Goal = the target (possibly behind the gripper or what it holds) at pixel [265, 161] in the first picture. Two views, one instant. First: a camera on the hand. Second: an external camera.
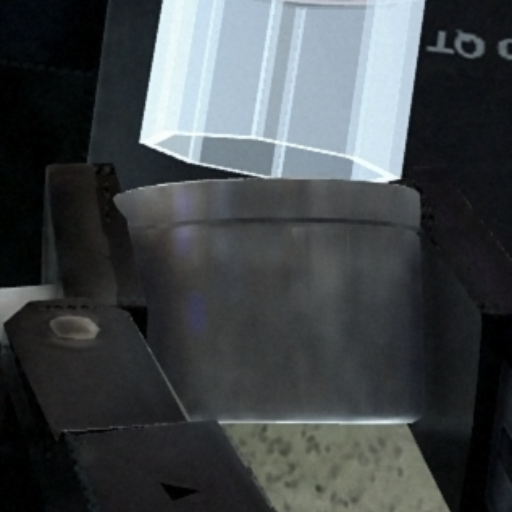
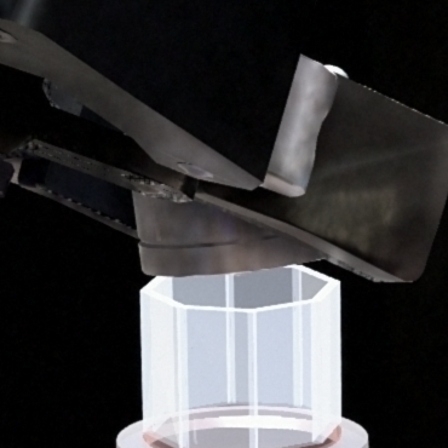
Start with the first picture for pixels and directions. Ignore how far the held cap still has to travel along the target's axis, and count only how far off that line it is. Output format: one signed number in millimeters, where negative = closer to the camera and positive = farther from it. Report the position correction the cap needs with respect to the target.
-4.1

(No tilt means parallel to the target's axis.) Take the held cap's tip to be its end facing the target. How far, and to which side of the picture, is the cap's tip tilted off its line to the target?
10° to the left

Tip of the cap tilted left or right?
Left

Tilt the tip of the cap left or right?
Right
